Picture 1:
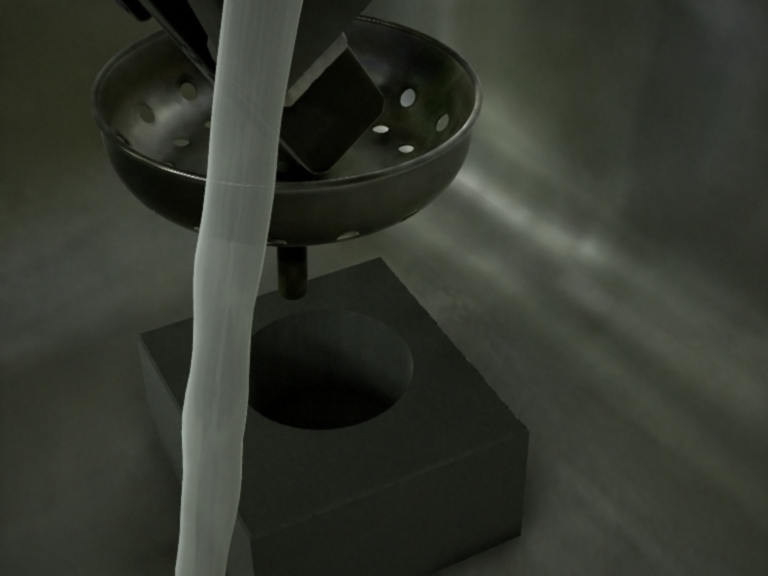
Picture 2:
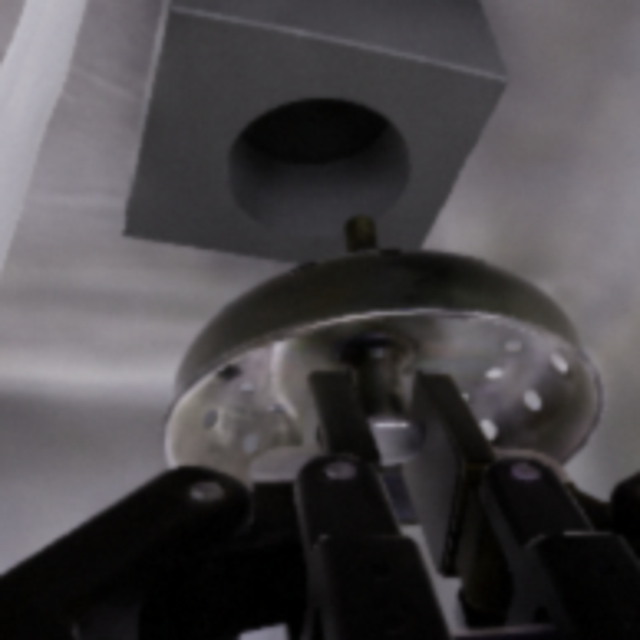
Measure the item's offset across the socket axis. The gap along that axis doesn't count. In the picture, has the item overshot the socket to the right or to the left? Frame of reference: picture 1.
It has overshot to the left.
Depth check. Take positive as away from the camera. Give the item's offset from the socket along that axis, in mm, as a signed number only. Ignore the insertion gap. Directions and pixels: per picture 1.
+5
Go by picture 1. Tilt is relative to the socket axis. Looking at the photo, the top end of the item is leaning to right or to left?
right
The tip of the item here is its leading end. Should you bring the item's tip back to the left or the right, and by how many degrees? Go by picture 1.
The right, 2°
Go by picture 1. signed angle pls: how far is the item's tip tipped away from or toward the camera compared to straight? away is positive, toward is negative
-3°
